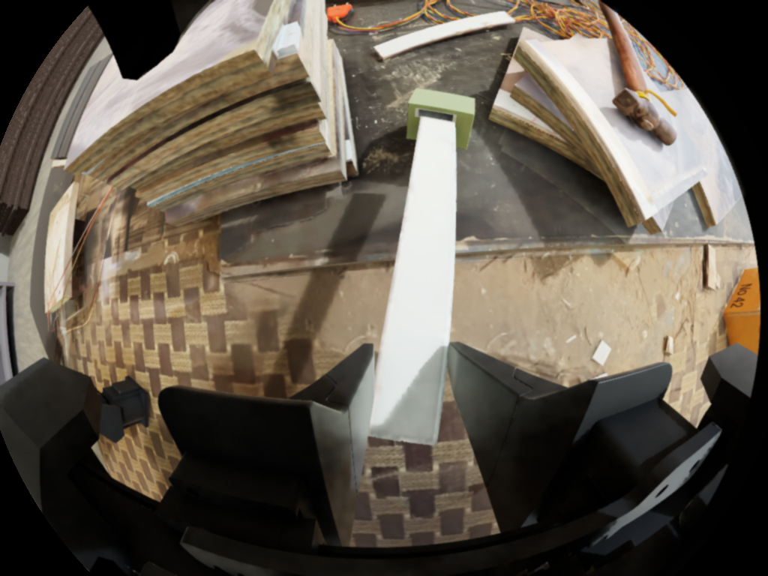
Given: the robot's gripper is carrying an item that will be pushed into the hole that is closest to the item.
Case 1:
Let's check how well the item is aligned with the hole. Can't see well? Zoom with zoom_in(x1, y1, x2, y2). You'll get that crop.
zoom_in(380, 80, 510, 210)
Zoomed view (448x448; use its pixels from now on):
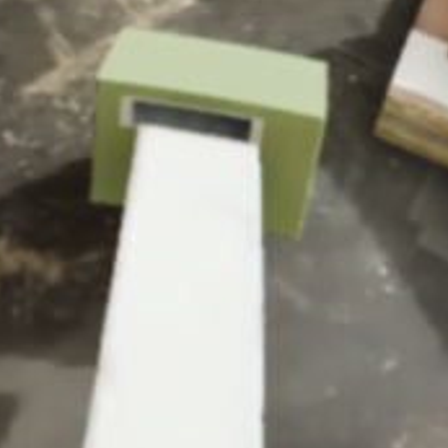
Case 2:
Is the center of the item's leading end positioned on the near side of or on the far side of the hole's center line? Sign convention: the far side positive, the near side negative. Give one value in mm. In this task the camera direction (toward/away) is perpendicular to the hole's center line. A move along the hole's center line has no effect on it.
0
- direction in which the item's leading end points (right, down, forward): [0.17, -0.88, 0.45]
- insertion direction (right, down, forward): [0.25, -0.85, 0.46]
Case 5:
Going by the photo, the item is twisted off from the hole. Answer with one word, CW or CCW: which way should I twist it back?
CCW
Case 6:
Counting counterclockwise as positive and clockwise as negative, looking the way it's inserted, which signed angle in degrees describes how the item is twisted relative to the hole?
-3°
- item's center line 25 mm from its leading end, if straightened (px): [184, 194]
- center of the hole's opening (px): [190, 121]
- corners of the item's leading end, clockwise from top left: [139, 122], [258, 144], [253, 165], [136, 144]
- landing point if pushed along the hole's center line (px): [202, 123]
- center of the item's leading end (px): [197, 143]
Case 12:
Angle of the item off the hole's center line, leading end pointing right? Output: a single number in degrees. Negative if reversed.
-5
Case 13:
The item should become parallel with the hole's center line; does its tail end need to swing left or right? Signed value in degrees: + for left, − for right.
5
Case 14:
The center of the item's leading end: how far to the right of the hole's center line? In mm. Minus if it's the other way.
3
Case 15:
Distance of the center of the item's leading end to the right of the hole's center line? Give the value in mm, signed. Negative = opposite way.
3
